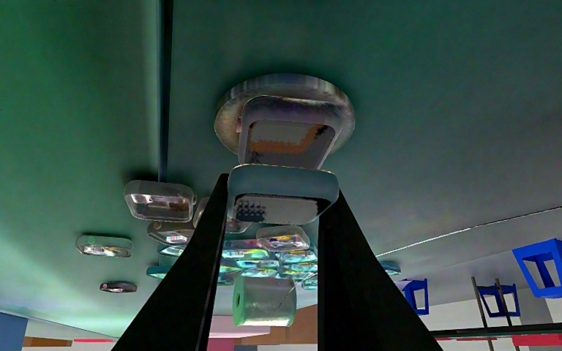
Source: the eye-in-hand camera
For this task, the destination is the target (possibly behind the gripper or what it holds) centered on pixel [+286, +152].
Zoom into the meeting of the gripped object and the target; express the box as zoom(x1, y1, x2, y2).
zoom(190, 50, 420, 280)
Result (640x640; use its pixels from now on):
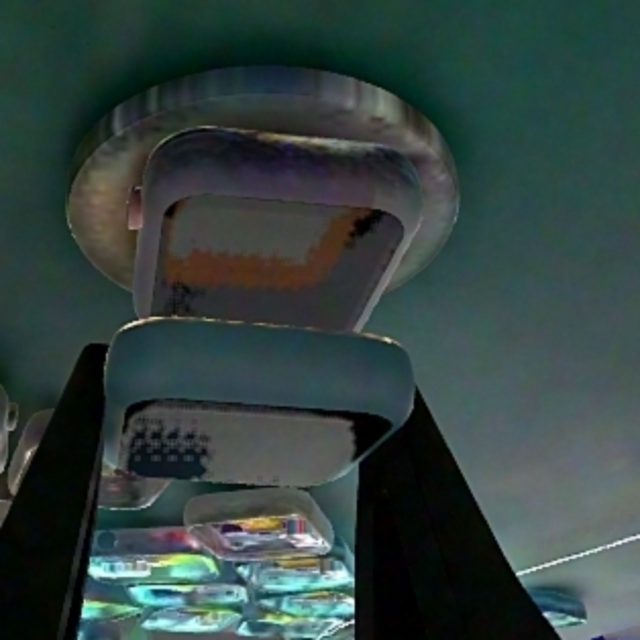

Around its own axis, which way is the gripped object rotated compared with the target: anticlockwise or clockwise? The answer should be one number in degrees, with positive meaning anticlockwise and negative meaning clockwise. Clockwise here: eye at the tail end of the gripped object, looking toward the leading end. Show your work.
Across its leading end, its midline runs from [106, 373] to [376, 394]
Matched to the target, that would run from [106, 373] to [376, 393]
So it's rolled about 1° clockwise
So: -1

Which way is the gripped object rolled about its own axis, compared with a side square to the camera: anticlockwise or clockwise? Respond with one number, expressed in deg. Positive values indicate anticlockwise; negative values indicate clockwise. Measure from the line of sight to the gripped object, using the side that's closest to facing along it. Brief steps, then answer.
Across its leading end, its midline runs from [106, 373] to [376, 394]
Square to the camera, that would run from [107, 380] to [380, 387]
So it's rolled about 9° clockwise
So: -9

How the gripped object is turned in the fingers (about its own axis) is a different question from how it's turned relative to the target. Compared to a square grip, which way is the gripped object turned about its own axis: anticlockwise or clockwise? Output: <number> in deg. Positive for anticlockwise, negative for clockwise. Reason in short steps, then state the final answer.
Across its leading end, its midline runs from [106, 373] to [376, 394]
Square in the fingers, that would run from [106, 374] to [377, 393]
So it's rolled about 1° clockwise
So: -1

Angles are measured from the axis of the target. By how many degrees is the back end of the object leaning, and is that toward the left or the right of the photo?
2°, toward the left.

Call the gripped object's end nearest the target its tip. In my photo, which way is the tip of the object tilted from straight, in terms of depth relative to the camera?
Toward the camera

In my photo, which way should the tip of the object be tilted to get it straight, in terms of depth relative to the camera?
Away from the camera

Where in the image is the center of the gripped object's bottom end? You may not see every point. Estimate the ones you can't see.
[244, 384]

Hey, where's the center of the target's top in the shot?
[267, 285]

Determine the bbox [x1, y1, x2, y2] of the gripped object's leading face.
[103, 308, 431, 436]

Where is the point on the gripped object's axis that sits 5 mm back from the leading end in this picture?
[243, 419]

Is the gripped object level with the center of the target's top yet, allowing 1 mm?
No

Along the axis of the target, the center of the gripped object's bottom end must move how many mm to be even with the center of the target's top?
15.3 mm

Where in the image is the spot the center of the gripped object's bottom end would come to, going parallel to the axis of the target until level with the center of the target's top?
[244, 286]

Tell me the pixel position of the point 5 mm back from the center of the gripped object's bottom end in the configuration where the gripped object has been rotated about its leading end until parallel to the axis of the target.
[244, 418]

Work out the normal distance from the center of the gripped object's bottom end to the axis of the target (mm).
3.3
